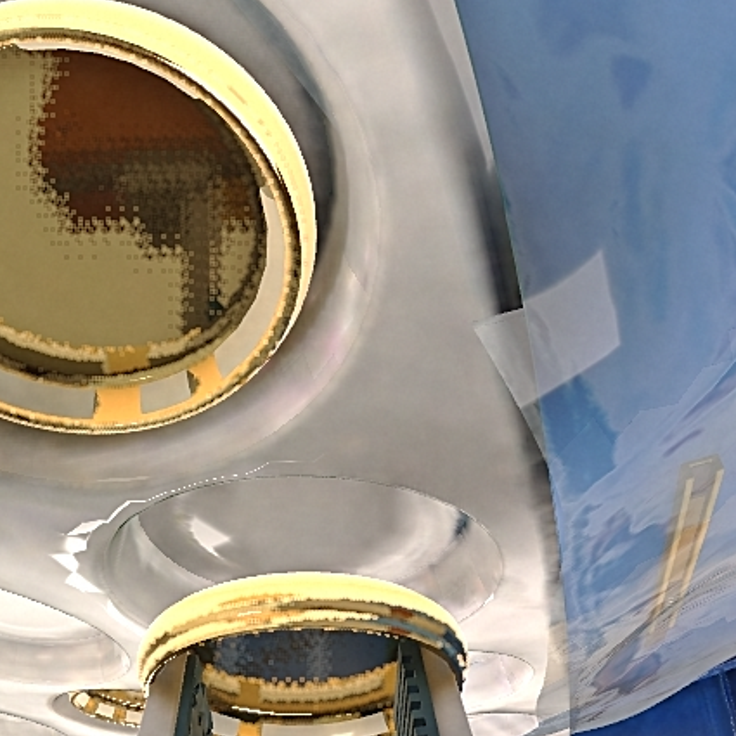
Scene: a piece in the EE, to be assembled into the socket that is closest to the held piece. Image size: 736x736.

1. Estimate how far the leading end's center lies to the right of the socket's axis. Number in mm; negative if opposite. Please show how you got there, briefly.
Leading end at (302, 656), socket at (303, 594)
Gap along the axis ≈ 12.5 mm
Pushed straight in, it lands at (301, 602)
Its miss has a component of 2.8 px to the left
Scale that way ≈ 4.67 px/mm
Offset = 2.8 / 4.67 = 0.6 mm
So: -0.6

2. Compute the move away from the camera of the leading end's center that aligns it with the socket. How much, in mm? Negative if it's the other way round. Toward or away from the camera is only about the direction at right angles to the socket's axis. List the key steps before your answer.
Leading end at (302, 656), socket at (303, 594)
Gap along the axis ≈ 12.5 mm
Pushed straight in, it lands at (301, 602)
Its miss has a component of 7.8 px further from the camera
Scale that way ≈ 1.95 px/mm
Offset = 7.8 / 1.95 = 4.0 mm
So: -4.0

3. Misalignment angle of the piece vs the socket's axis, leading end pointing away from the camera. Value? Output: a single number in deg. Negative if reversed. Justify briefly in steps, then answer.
If it were straight, the piece would be seen about 70° from end-on
It's seen about 63° from end-on
Its rear end leans 70 - 63 = 7° nearer to the camera, so its leading end points further from the camera
So: 7

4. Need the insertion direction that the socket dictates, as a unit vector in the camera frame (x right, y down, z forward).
[-0.05, -0.79, 0.61]

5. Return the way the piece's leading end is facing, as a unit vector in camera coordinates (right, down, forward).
[-0.05, -0.70, 0.71]

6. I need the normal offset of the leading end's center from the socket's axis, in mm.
4.1 mm
